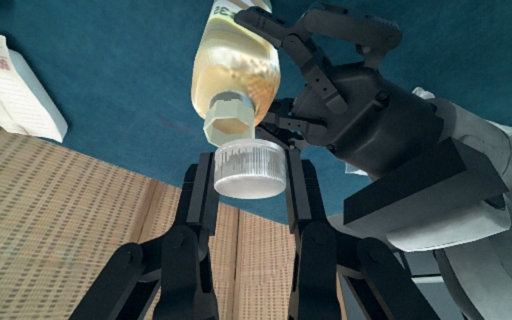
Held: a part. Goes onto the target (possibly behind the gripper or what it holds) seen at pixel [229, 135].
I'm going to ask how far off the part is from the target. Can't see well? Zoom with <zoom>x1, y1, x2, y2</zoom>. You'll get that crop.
<zoom>200, 100, 370, 270</zoom>
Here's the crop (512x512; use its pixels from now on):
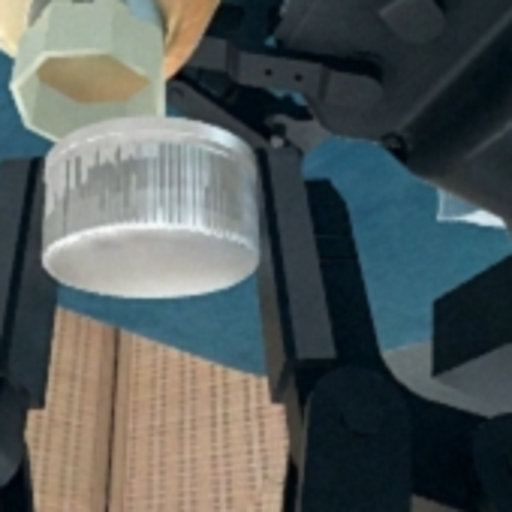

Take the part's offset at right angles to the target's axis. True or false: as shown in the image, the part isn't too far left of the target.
True

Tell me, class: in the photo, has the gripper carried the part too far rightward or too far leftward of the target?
It has carried it too far rightward.

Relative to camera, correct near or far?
Far

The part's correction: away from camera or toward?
Away from the camera.

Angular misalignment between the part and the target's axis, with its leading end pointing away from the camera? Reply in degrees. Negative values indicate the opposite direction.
-9

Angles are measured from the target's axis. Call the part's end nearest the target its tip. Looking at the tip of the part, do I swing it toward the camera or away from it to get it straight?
Away

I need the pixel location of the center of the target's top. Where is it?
(88, 105)

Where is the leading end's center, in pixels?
(151, 172)

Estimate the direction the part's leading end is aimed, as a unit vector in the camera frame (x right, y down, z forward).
[-0.01, -0.89, 0.45]

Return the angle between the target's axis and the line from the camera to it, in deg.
48°

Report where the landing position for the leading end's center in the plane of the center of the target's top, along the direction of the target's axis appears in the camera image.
(153, 93)

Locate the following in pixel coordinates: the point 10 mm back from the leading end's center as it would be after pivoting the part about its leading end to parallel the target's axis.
(150, 220)
